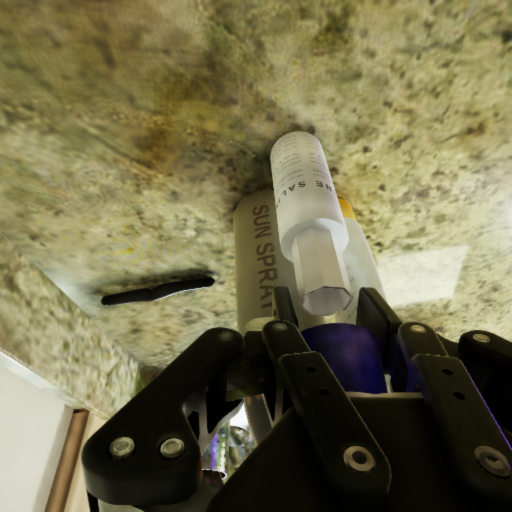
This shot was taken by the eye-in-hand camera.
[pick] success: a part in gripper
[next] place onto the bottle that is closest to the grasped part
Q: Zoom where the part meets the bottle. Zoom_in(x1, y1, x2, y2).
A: zoom_in(280, 250, 450, 420)
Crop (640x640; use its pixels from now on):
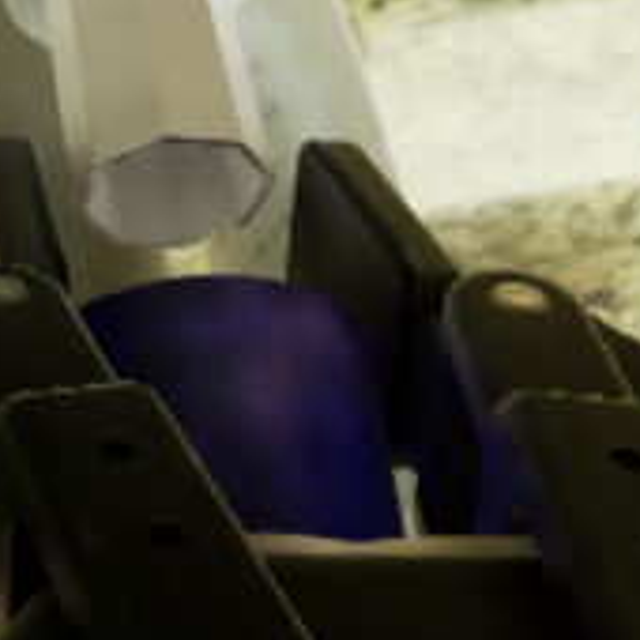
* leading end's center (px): (197, 356)
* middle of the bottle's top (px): (174, 195)
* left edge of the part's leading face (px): (37, 373)
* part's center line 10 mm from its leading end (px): (209, 444)
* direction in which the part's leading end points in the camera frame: [0.01, -0.75, 0.66]
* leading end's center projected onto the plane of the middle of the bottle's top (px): (165, 199)
